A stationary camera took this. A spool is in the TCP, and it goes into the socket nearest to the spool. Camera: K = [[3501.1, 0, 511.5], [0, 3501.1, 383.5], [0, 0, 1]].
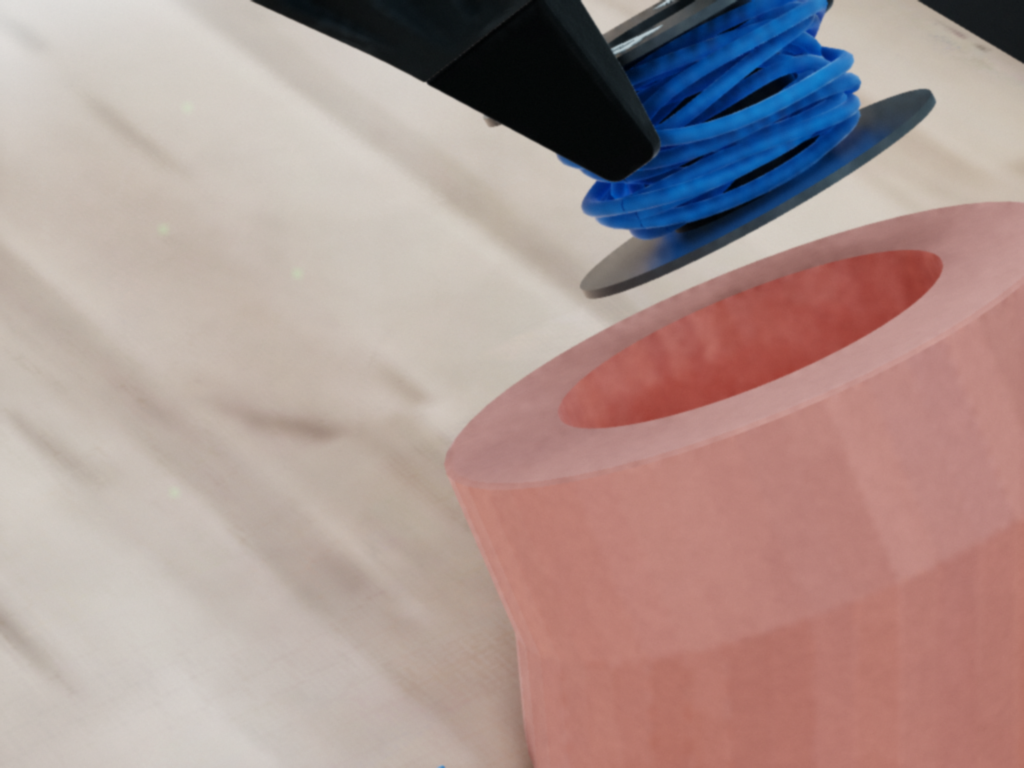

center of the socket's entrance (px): (748, 337)
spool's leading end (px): (758, 197)
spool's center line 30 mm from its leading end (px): (676, 49)
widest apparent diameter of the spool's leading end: 400 px
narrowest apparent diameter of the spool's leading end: 51 px
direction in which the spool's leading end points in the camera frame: [0.49, 0.86, 0.14]
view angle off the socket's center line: 77°
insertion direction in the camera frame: [0.38, 0.90, 0.21]
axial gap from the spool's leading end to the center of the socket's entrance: 20.2 mm
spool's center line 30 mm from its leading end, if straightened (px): (696, 41)
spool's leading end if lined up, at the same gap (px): (706, 232)
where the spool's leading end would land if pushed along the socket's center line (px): (800, 300)
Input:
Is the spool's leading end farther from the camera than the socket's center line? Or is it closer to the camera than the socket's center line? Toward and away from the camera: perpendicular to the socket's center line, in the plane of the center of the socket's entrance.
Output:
farther
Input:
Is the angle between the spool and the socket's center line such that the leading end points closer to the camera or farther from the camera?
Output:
closer
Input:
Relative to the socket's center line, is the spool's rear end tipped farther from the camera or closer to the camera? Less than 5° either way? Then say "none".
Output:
none
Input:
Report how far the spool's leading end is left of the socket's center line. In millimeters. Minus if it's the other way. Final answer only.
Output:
-10.9
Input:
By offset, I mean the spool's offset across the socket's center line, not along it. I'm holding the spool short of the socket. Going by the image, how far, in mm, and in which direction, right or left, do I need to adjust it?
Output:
10.9 mm, left
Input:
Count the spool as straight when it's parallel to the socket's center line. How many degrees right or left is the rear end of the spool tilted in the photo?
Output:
7° left.
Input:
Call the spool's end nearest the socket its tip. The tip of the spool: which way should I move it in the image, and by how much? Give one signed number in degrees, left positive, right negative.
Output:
7°
